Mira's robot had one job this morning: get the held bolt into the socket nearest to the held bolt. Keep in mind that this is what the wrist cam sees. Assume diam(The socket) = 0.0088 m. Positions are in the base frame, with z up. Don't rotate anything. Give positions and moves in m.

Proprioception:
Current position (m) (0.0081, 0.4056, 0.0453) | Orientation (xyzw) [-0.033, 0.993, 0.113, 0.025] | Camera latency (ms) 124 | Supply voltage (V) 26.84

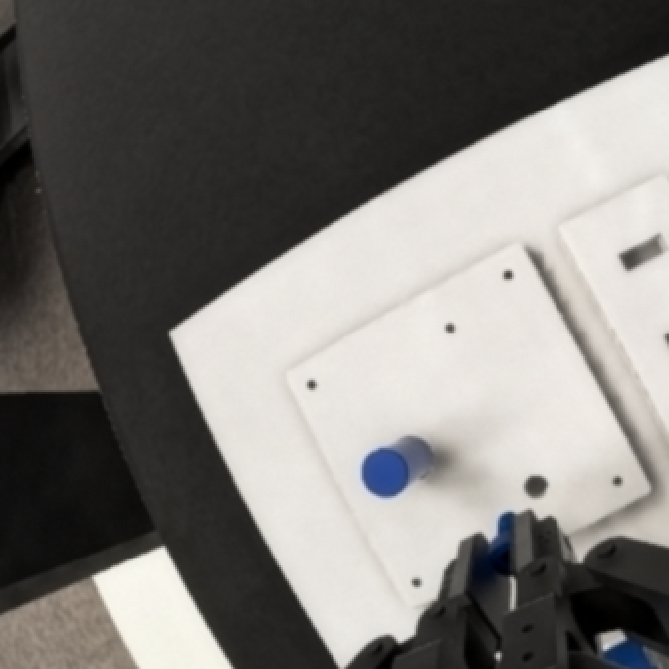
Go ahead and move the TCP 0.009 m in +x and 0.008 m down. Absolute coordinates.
(0.0171, 0.4056, 0.0373)
